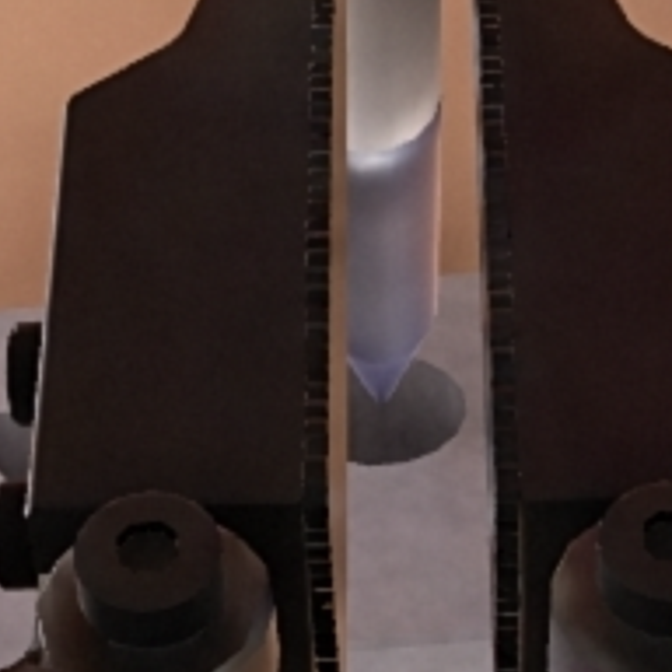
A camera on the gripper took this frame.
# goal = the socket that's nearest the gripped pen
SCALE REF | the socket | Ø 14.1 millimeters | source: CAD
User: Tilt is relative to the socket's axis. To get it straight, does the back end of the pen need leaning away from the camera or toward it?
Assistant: Away from the camera
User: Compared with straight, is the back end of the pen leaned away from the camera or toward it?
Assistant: Toward the camera
